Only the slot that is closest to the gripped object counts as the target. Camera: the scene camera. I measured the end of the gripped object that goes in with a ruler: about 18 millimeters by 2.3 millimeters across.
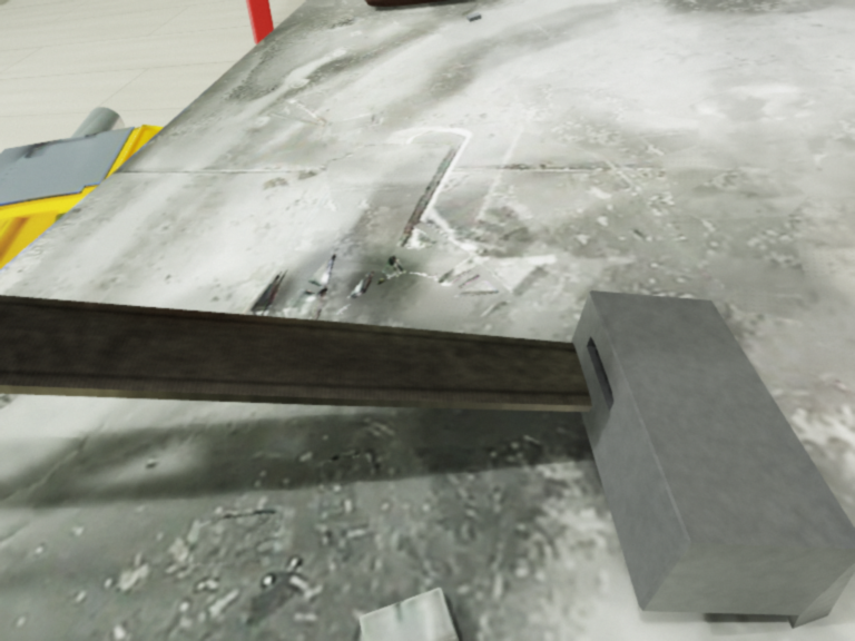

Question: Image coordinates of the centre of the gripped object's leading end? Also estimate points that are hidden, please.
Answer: [581, 375]
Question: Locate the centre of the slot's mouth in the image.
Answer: [600, 370]
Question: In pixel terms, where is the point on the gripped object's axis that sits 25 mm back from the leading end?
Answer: [459, 367]
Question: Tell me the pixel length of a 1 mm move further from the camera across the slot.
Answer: 1.9
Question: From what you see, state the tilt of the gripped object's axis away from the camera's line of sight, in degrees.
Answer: 69
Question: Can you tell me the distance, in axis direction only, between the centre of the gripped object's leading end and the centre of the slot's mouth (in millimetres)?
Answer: 4.5
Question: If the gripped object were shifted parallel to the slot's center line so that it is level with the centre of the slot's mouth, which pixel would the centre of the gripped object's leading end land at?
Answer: [602, 376]
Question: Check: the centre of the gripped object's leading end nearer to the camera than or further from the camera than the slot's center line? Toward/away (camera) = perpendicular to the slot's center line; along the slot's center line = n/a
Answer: nearer
